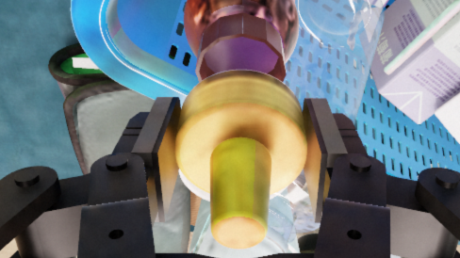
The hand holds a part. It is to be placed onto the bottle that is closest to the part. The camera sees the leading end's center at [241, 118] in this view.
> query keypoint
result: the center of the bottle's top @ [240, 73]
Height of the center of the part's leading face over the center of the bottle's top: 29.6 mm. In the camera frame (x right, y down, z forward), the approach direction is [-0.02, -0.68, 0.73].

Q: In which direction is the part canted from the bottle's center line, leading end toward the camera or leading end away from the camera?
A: Away
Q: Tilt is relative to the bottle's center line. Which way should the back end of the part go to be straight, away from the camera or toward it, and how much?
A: Away from the camera, 3 degrees.
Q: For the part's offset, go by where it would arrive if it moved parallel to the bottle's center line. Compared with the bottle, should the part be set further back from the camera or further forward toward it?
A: Further back
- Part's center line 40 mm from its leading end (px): [239, 210]
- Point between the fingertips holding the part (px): [241, 131]
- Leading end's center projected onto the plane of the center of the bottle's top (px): [242, 67]
